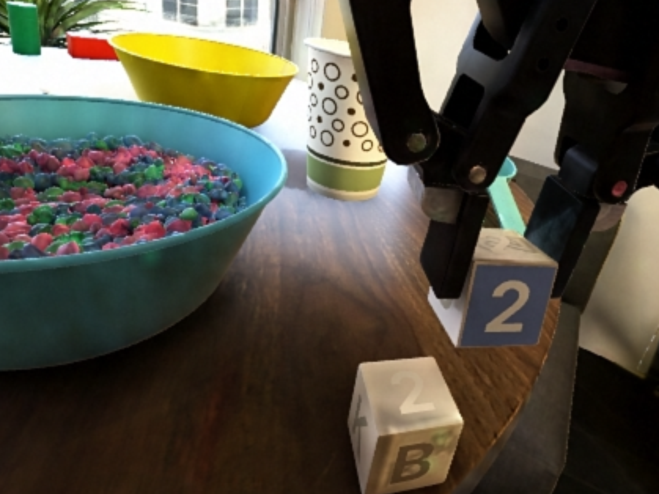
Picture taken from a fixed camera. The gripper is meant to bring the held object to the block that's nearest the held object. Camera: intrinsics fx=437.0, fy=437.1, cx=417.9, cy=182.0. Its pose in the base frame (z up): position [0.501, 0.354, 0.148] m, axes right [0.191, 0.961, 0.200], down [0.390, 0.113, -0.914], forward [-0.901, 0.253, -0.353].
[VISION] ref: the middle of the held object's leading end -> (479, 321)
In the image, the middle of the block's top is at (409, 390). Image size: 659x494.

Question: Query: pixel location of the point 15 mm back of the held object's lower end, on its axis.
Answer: (488, 282)

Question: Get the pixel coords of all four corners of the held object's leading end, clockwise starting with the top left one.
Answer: (426, 299), (498, 299), (539, 347), (455, 350)

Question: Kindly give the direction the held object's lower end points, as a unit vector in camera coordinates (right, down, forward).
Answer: [-0.16, 0.96, 0.23]

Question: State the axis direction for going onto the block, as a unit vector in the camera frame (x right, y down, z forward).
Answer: [-0.20, 0.91, 0.35]

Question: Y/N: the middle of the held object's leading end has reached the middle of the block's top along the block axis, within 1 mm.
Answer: no

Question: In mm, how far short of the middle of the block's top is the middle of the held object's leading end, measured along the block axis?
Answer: 24.8 mm

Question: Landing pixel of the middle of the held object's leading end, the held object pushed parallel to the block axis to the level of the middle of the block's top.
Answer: (462, 376)

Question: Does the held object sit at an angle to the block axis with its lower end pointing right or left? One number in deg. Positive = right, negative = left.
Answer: 4

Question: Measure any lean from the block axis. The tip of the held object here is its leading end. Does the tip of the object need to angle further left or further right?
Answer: Further left

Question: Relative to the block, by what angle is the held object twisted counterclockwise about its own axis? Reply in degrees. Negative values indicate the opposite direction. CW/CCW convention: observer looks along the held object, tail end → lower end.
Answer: -4

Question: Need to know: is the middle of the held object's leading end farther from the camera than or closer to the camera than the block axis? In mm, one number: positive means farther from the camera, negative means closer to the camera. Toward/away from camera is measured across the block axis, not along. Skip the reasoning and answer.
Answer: 14.7

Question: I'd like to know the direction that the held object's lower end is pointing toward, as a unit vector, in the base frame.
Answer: [0.14, 0.01, -0.99]

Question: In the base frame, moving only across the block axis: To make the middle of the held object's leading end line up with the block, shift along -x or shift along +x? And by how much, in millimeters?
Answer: 6.1 mm +x

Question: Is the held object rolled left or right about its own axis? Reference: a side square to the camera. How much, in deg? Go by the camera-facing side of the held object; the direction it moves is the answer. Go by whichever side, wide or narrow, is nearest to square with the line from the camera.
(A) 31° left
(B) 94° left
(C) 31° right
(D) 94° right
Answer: C

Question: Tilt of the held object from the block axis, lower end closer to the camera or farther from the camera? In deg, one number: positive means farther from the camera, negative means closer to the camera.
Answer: -7

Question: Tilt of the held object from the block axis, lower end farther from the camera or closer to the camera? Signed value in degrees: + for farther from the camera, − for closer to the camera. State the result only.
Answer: -7

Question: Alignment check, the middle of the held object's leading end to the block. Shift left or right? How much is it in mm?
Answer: 16.3 mm left

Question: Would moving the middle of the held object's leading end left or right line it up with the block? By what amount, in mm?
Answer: 16.3 mm left
